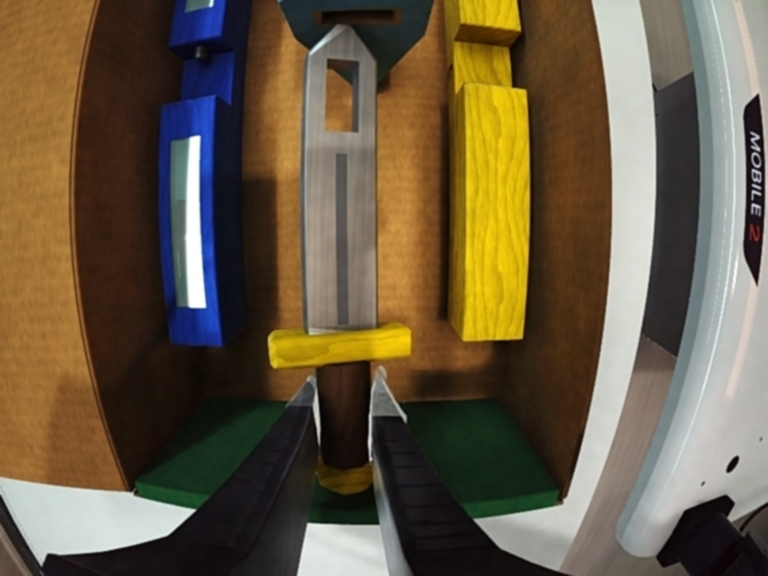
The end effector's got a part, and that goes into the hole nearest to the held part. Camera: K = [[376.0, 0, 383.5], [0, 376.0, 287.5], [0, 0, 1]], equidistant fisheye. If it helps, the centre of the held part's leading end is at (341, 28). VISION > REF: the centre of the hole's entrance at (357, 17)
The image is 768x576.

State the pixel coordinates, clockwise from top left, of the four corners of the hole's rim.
(317, 12), (396, 9), (395, 23), (321, 26)

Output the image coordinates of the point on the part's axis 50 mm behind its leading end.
(338, 192)

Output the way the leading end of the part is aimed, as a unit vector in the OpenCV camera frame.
[0.00, -0.99, -0.14]

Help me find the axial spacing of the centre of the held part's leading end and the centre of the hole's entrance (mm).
1 mm

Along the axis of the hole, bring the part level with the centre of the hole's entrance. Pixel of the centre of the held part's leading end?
(341, 26)

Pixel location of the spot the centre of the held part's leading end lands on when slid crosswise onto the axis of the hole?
(357, 20)

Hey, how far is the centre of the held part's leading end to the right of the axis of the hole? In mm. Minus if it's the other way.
-5

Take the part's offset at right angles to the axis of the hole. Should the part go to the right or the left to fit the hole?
It should go to the right.

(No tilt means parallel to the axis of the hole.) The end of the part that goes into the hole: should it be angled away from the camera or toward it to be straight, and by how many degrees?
Toward the camera, 2°

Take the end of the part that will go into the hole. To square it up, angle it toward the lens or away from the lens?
Toward the lens

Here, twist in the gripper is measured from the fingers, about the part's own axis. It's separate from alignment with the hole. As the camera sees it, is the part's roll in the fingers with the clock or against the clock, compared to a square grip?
with the clock

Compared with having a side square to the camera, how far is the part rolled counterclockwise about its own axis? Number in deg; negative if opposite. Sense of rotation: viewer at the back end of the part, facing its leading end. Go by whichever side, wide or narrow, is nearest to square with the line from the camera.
-12

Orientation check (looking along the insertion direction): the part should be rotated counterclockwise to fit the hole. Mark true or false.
True

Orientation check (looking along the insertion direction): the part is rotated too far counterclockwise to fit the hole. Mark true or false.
False

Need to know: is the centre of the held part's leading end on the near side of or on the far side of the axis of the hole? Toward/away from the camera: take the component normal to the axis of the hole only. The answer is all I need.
Far side

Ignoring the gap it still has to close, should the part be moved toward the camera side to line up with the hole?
Yes

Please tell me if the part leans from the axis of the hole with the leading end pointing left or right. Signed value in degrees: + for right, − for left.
1
